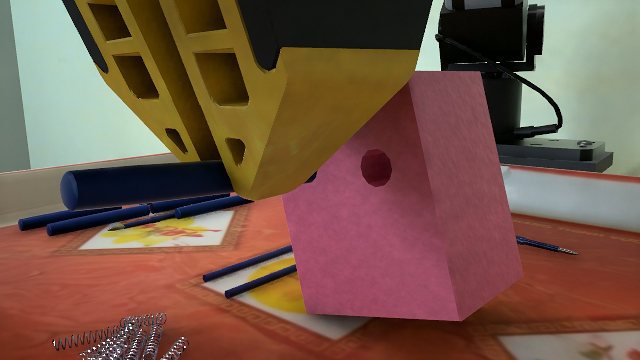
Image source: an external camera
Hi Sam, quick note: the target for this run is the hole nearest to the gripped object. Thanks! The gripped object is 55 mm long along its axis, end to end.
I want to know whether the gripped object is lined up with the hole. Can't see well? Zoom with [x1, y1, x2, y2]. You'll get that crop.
[280, 80, 440, 240]
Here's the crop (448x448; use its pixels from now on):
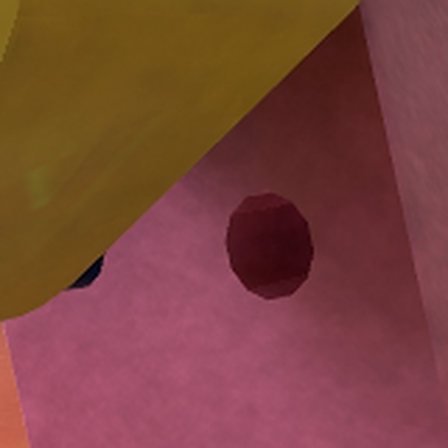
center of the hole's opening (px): (268, 246)
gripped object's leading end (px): (79, 248)
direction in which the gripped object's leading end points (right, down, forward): [0.68, -0.08, 0.73]
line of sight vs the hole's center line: 38°
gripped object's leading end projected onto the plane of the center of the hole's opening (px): (252, 215)
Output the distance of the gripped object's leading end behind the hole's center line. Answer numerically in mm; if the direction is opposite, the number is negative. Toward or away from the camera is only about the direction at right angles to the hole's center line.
1.1
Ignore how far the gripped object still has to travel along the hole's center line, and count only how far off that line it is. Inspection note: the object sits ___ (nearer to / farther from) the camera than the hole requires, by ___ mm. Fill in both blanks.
Farther from, 1.1 mm
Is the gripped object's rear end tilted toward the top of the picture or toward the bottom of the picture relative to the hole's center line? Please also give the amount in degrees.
up, 4°
